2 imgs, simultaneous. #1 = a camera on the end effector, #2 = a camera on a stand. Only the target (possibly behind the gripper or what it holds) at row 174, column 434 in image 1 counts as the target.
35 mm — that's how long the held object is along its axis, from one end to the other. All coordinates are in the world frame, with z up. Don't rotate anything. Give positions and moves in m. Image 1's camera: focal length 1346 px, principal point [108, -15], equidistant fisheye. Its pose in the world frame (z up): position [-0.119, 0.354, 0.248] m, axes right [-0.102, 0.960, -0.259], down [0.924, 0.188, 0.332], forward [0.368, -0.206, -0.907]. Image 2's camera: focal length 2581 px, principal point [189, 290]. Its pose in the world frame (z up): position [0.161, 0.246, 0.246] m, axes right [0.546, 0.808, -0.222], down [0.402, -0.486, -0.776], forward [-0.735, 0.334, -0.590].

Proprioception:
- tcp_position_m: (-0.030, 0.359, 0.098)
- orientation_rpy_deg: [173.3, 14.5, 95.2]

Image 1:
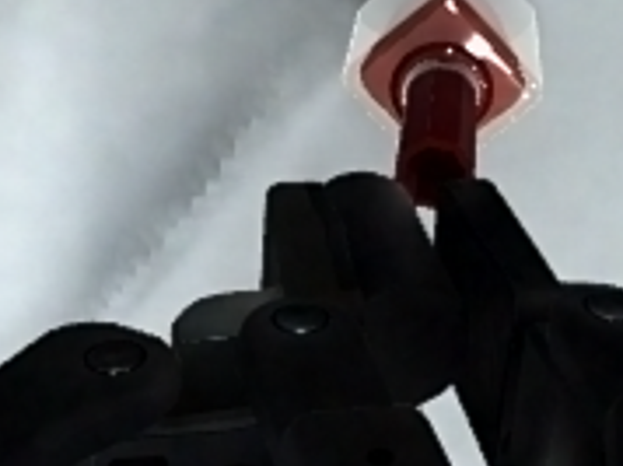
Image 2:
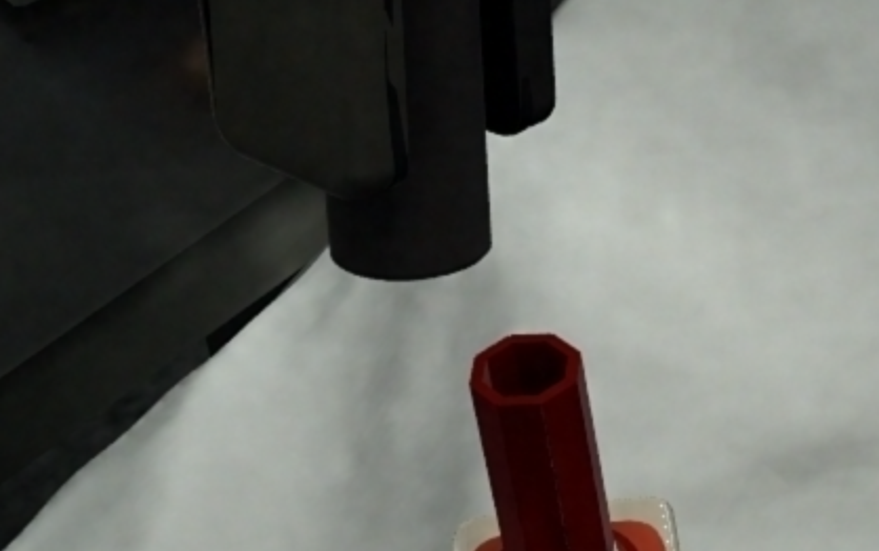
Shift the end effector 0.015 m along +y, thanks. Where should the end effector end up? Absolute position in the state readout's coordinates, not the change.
(-0.030, 0.374, 0.098)
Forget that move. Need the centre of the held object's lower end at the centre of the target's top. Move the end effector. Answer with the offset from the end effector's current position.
(0.001, 0.010, -0.022)
